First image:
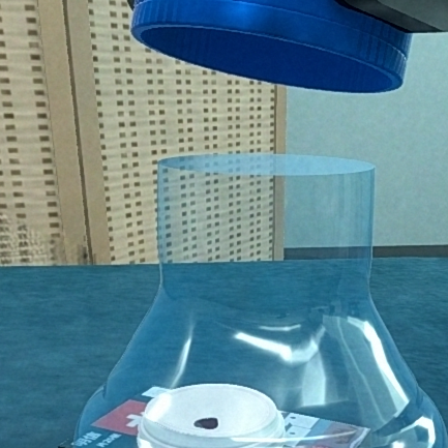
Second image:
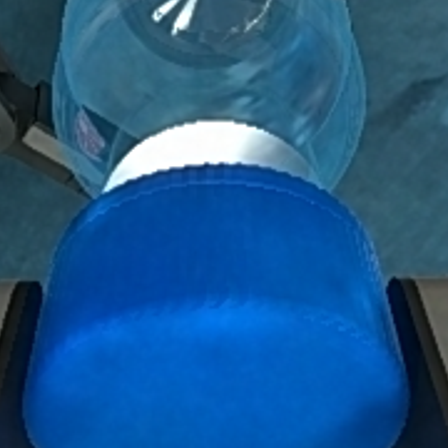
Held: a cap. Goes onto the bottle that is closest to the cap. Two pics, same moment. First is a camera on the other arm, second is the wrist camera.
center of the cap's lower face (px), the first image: (267, 63)
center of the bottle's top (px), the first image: (266, 162)
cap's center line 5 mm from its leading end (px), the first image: (273, 28)
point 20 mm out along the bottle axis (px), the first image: (268, 23)
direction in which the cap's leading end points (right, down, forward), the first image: [-0.18, 0.97, 0.17]
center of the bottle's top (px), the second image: (214, 229)
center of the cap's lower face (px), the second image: (215, 287)
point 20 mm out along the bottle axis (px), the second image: (217, 316)
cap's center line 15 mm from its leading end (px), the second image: (217, 391)
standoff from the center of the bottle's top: 14 mm
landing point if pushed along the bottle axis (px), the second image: (213, 227)
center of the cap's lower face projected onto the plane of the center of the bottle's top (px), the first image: (265, 162)
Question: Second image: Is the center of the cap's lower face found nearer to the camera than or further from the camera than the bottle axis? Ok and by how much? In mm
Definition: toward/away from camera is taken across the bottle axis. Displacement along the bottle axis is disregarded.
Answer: 0 mm
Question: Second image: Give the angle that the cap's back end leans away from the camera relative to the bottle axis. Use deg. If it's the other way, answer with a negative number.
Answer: 12
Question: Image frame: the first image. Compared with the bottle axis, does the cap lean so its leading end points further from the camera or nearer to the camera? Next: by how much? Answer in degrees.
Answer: 8° nearer
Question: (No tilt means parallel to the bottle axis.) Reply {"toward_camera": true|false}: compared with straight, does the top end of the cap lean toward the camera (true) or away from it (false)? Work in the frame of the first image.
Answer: {"toward_camera": false}
